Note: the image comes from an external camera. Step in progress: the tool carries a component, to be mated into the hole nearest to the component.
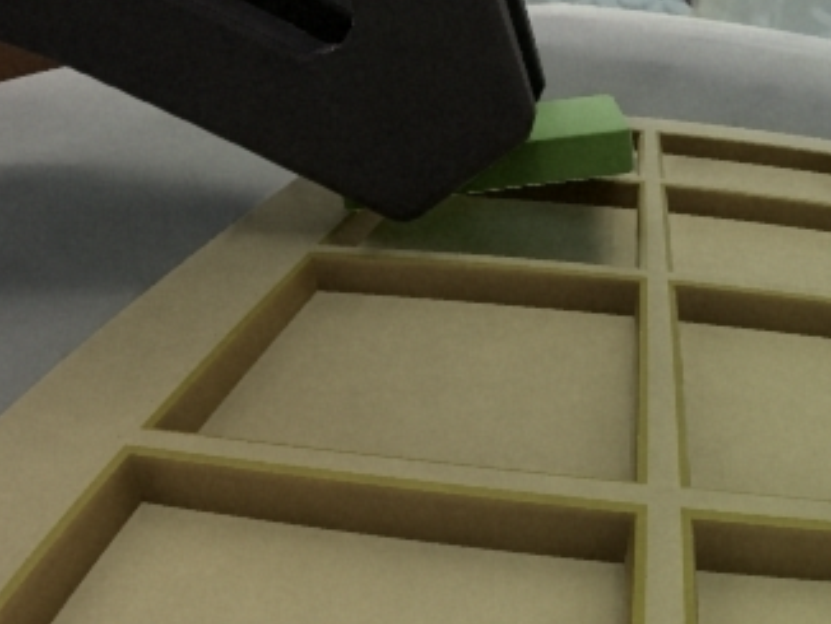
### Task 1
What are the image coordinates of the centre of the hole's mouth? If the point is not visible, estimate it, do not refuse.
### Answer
(503, 206)

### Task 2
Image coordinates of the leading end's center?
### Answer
(495, 163)

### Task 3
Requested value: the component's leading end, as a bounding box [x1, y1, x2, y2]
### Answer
[341, 128, 637, 213]

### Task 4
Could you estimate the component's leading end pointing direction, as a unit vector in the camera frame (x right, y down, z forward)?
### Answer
[0.13, 0.87, 0.47]

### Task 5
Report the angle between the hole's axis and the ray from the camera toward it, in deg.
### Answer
73.2°

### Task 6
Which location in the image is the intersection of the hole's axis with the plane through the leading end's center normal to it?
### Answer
(504, 171)

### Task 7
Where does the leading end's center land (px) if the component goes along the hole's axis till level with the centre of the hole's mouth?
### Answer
(494, 196)

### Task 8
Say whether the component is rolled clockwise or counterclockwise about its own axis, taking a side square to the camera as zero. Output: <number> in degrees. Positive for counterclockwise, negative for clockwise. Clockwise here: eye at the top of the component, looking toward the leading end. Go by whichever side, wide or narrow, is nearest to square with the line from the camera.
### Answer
-5.3

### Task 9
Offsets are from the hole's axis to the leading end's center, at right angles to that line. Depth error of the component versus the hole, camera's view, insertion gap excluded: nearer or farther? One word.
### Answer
farther

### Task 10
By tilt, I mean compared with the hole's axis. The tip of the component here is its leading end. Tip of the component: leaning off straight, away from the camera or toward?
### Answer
Toward

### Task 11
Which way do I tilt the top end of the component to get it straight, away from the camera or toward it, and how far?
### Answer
Toward the camera, 3.1 degrees

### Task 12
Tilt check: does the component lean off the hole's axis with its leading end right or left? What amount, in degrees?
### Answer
Right, 10.1°

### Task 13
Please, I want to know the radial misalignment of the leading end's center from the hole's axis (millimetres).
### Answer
3.4 mm
